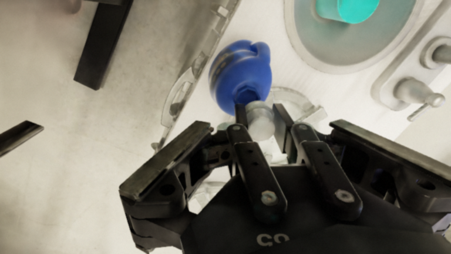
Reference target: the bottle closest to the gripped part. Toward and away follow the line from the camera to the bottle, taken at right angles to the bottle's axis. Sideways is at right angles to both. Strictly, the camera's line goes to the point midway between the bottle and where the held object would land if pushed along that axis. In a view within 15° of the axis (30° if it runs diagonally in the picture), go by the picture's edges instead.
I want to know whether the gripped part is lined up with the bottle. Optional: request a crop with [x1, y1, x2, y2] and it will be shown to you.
[210, 60, 310, 160]
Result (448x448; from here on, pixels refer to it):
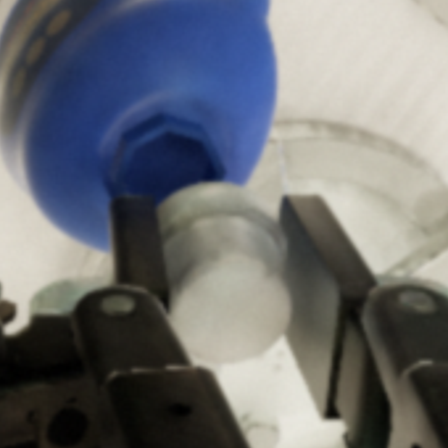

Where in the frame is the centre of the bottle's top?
x=170, y=178

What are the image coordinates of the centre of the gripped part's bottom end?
x=210, y=244

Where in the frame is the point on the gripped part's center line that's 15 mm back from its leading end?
x=223, y=288

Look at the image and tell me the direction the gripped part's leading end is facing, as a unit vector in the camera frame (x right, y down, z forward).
[-0.02, -0.52, 0.85]

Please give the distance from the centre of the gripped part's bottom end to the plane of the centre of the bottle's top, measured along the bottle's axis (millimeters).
4.6 mm

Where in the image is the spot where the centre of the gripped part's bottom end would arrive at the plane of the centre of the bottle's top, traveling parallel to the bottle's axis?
x=204, y=234

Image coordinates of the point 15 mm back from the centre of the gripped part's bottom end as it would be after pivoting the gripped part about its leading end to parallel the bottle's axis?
x=229, y=280

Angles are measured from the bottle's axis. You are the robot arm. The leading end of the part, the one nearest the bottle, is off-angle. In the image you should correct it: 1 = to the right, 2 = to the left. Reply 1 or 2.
2

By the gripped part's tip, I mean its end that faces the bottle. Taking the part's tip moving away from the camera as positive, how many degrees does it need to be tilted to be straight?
3.0°

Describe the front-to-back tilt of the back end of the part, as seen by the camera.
Leaning away from the camera

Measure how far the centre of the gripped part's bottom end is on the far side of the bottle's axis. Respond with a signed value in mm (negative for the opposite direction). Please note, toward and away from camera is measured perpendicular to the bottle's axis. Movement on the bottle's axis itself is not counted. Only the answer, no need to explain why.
12.6

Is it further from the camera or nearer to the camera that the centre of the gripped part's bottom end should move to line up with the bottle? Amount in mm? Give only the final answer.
nearer, 12.6 mm
